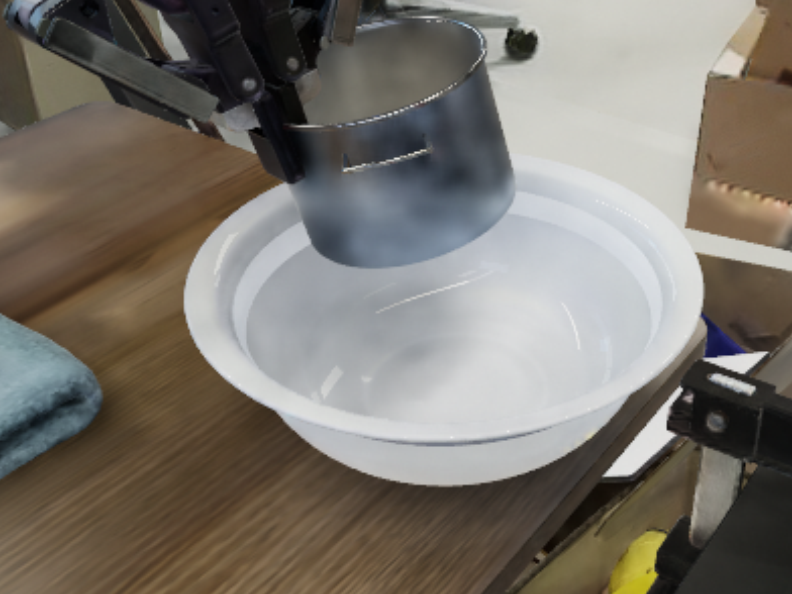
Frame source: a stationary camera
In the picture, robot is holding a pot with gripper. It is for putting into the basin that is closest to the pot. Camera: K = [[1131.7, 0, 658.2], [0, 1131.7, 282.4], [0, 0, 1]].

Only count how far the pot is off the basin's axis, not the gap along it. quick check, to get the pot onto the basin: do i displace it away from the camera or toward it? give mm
toward the camera, 29 mm

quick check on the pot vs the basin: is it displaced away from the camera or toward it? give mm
away from the camera, 29 mm

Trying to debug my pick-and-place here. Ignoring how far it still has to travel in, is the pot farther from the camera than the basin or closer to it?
Farther

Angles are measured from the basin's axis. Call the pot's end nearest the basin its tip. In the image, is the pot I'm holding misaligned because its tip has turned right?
Yes

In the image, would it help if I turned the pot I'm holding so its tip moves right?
No

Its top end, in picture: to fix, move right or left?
right

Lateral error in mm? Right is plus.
-17 mm

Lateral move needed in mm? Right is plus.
17 mm

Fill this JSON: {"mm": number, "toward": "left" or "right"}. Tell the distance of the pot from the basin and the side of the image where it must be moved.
{"mm": 17, "toward": "right"}
